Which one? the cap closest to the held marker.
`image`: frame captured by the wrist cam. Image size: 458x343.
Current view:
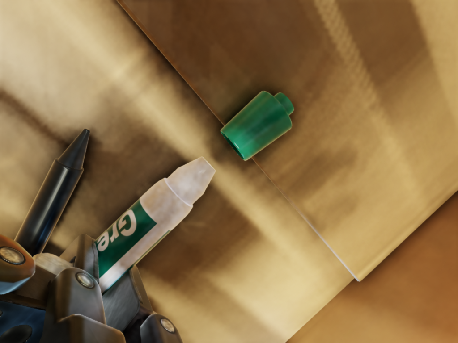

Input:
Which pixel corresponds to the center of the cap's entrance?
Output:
(232, 145)
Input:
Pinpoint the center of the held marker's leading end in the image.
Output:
(208, 163)
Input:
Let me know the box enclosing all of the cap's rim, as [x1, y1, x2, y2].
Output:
[221, 131, 244, 159]
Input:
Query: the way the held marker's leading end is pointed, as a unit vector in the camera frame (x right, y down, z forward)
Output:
[0.72, -0.69, 0.00]
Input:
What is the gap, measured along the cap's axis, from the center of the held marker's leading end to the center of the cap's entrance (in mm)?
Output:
12.0 mm
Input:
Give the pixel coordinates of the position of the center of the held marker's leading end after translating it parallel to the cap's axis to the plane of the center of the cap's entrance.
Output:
(232, 144)
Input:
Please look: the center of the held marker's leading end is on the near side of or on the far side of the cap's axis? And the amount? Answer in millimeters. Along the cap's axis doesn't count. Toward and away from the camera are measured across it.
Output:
Hard to tell from this view: somewhere between 11.0 mm to the near side and 10.0 mm to the far side. I'd look again from closer, or from another side.
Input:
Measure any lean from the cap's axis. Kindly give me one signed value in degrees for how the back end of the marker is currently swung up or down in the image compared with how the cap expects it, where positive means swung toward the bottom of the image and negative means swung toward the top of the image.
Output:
+4°
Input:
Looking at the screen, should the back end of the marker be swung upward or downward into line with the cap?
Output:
upward
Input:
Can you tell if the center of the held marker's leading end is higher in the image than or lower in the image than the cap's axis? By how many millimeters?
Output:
Higher, 0.6 mm
